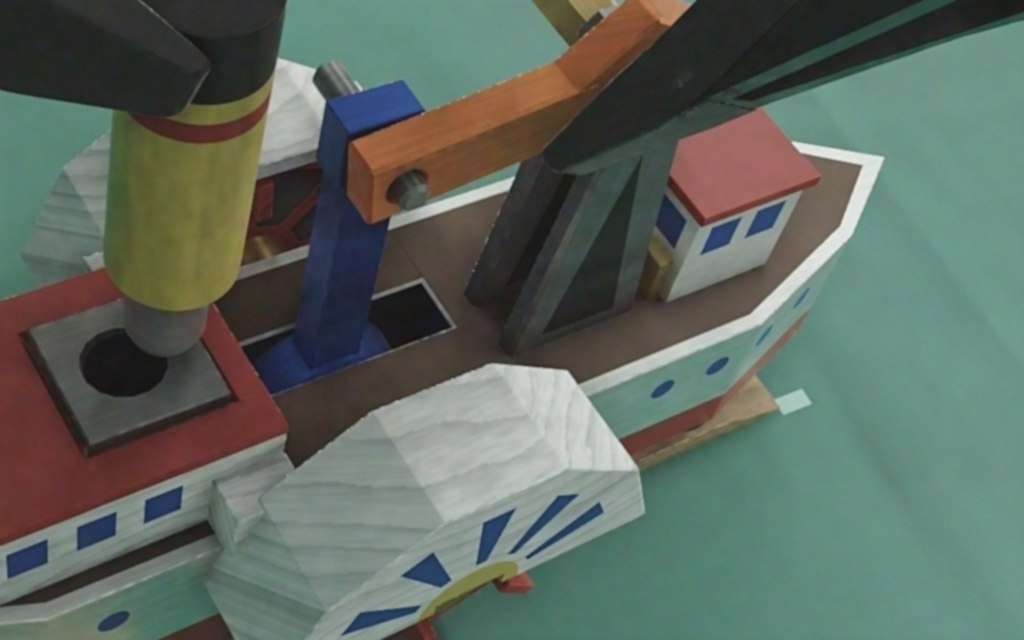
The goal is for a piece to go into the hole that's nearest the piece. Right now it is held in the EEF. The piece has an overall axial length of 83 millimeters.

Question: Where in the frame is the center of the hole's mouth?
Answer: [123, 362]
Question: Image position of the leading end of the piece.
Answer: [163, 328]
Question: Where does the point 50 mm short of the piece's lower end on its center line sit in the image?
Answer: [186, 139]
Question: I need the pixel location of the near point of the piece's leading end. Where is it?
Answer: [161, 359]
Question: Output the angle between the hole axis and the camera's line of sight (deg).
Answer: 36°
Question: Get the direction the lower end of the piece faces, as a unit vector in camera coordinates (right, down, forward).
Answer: [-0.24, 0.57, 0.79]
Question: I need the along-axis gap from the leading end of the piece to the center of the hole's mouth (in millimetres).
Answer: 2.8 mm
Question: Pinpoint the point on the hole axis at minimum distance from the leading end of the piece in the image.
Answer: [124, 352]
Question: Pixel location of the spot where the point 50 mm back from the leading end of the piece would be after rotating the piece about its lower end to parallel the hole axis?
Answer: [177, 128]
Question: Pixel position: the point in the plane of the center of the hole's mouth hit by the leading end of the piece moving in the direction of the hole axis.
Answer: [162, 338]
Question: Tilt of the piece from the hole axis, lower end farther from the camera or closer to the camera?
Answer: farther
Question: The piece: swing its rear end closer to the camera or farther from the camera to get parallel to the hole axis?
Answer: farther
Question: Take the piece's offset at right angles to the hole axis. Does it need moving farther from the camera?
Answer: No.
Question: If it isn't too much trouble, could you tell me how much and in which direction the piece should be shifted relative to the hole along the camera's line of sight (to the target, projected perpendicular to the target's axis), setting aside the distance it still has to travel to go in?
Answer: 5.4 mm toward the camera
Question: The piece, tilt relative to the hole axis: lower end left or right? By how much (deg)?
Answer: left, 2°
